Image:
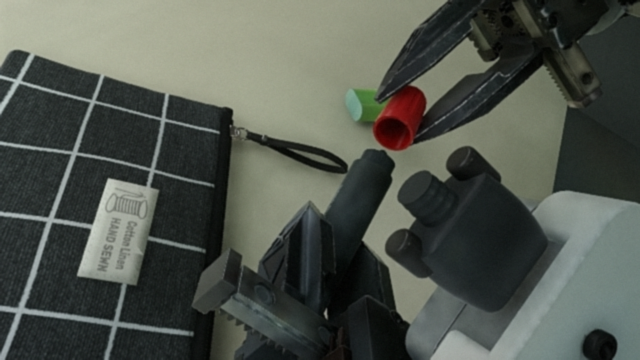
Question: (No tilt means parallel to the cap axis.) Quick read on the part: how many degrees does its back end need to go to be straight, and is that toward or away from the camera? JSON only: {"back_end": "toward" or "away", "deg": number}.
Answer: {"back_end": "toward", "deg": 20}
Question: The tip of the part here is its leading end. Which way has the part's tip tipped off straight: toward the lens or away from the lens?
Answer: Toward the lens, by 20°.
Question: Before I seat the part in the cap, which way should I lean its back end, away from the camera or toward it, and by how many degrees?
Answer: Toward the camera, by 20 degrees.
